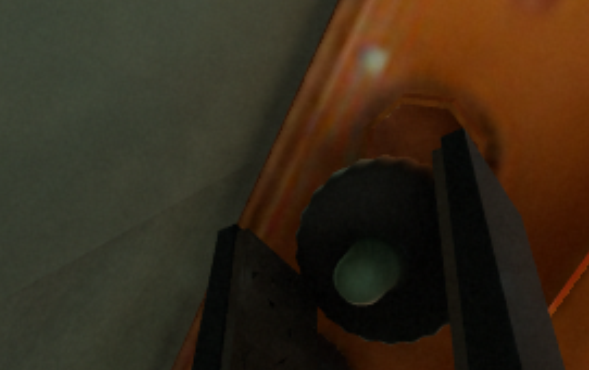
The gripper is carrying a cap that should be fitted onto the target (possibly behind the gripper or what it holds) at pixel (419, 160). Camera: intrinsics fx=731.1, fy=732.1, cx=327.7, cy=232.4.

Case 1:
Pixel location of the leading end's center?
[394, 244]
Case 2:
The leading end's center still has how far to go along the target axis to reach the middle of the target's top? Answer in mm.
33.2 mm
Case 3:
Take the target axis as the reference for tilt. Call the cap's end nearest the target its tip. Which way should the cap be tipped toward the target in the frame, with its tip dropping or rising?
rising
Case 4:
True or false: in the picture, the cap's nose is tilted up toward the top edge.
False
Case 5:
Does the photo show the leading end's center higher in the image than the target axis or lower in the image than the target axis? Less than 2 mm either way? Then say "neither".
lower
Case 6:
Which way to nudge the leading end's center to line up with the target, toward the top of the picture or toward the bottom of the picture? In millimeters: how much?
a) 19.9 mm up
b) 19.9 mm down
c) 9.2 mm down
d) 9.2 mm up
d
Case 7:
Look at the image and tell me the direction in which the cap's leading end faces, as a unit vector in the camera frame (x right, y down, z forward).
[0.35, -0.25, 0.90]
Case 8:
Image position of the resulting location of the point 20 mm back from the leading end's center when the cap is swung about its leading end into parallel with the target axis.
[367, 282]
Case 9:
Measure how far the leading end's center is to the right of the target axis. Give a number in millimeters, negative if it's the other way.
1.9
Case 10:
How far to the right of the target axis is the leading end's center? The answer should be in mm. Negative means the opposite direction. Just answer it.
1.9
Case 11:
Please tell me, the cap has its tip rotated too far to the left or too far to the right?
Too far to the right.
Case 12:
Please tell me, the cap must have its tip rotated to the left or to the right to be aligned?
To the left.
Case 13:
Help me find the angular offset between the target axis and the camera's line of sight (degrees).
17 deg
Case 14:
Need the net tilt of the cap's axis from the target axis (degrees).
4 deg
